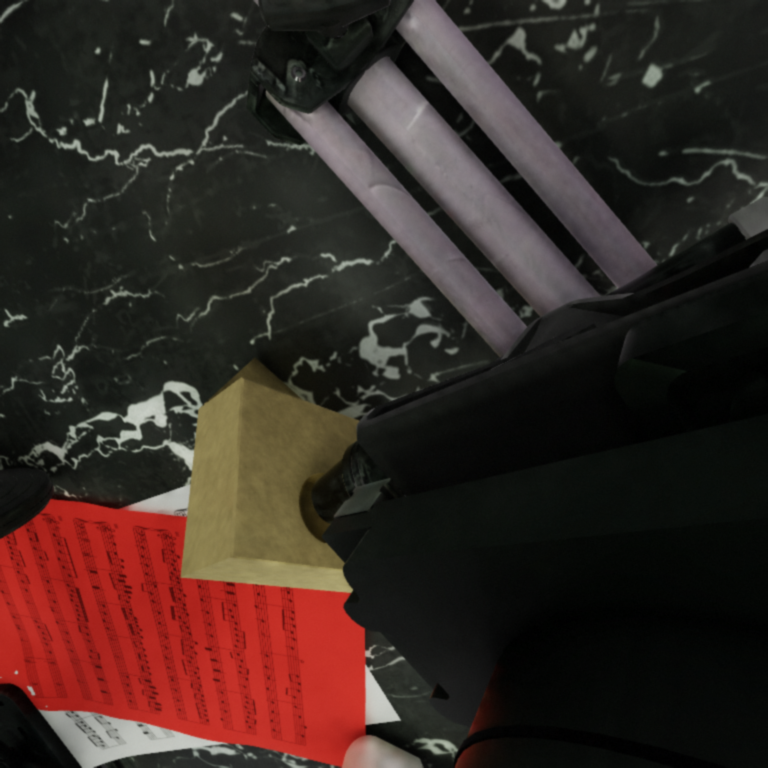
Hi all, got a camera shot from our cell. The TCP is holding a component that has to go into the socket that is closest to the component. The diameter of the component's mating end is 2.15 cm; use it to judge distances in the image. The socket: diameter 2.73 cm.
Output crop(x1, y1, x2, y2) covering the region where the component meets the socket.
crop(280, 430, 420, 570)
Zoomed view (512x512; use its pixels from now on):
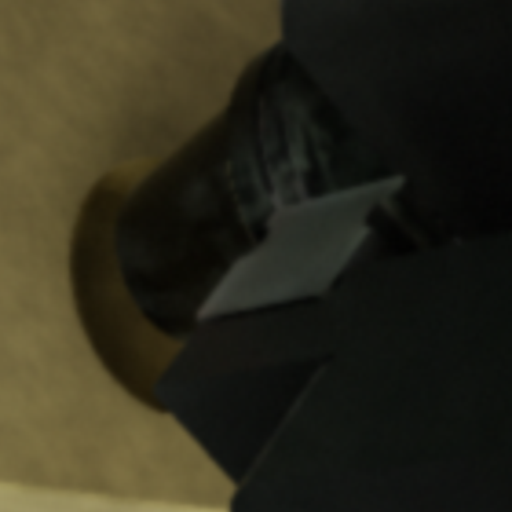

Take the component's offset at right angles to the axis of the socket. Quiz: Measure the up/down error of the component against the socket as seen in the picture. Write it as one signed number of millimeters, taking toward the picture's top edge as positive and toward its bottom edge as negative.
+2.1 mm

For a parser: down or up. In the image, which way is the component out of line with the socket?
up

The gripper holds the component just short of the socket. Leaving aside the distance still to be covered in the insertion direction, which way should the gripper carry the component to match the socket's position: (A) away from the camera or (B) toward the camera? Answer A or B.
A

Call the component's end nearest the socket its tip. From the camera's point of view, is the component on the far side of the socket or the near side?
The near side

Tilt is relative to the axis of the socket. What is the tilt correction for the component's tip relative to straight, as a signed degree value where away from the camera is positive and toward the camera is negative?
+4°

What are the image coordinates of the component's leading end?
[171, 263]

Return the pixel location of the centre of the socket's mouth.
[175, 284]

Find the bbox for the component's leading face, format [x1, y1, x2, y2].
[104, 180, 235, 349]

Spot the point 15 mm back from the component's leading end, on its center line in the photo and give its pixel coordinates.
[274, 213]

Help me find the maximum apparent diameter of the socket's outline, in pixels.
268

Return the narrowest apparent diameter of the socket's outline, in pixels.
193

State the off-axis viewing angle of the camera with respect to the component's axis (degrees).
48

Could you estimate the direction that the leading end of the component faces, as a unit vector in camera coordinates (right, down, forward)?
[-0.73, 0.44, 0.52]

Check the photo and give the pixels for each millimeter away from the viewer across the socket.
7.1

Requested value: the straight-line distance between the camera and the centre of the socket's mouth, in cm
21.1 cm

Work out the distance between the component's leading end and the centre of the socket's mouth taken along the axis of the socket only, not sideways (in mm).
1.6

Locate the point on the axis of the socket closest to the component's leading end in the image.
[185, 280]

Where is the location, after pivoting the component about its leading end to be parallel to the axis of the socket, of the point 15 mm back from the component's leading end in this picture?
[270, 221]

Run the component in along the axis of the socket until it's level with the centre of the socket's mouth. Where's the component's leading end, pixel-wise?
[161, 267]
